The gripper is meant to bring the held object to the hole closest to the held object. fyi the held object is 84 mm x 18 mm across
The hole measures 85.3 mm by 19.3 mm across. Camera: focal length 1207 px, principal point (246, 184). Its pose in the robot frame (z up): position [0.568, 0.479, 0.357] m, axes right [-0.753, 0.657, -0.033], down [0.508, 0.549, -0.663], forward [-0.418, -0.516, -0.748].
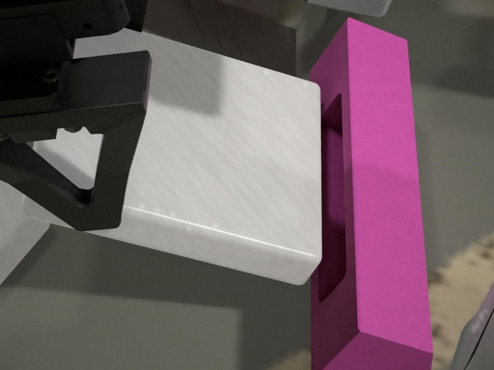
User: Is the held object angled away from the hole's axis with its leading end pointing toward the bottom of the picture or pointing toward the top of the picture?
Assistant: Up
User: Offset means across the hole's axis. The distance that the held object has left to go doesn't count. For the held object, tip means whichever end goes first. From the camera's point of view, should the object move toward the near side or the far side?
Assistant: Toward the near side.
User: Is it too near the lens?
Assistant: No
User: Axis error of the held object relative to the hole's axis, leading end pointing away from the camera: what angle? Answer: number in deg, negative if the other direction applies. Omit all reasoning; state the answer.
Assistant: -3
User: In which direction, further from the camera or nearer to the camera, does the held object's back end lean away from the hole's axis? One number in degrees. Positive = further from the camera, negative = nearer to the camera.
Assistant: 3
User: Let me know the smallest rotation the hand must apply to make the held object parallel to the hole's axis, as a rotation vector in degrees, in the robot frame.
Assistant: [-3, -3, 0]
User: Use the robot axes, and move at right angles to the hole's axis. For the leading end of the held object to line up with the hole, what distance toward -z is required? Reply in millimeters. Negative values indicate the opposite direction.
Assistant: -6.0
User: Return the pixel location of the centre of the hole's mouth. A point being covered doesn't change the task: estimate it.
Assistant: (330, 192)
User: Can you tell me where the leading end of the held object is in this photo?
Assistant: (313, 181)
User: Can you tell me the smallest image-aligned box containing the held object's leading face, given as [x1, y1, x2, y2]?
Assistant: [304, 83, 324, 288]
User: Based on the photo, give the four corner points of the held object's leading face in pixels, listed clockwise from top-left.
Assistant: (322, 83), (324, 260), (304, 288), (304, 112)
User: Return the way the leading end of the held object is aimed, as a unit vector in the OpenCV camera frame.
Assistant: [0.93, 0.25, 0.25]
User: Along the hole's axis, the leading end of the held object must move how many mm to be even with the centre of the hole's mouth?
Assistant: 3.0 mm
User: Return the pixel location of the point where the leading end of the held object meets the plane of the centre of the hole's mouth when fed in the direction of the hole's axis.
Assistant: (321, 183)
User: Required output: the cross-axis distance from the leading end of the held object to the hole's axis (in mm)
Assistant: 11.6 mm
